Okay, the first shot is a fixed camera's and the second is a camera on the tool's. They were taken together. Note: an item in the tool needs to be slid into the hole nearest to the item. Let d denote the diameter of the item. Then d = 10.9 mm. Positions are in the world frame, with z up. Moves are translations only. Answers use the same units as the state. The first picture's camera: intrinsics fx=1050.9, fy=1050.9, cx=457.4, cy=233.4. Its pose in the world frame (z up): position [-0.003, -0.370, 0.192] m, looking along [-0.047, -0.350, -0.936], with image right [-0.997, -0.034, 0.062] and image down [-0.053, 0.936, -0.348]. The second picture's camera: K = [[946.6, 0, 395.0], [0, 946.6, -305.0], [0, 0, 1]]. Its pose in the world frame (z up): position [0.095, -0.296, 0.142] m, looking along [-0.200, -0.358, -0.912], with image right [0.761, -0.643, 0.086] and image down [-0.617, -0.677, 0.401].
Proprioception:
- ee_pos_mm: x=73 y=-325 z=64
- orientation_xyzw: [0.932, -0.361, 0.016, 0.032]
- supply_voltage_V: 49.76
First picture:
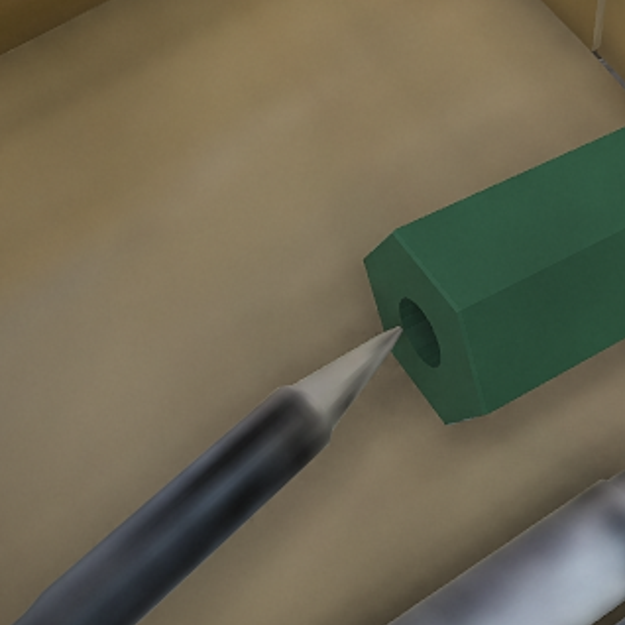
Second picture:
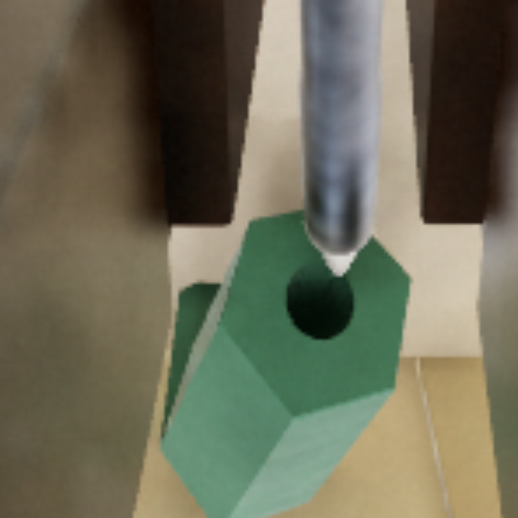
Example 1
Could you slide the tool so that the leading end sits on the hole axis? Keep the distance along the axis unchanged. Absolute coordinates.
x=71 y=-323 z=68
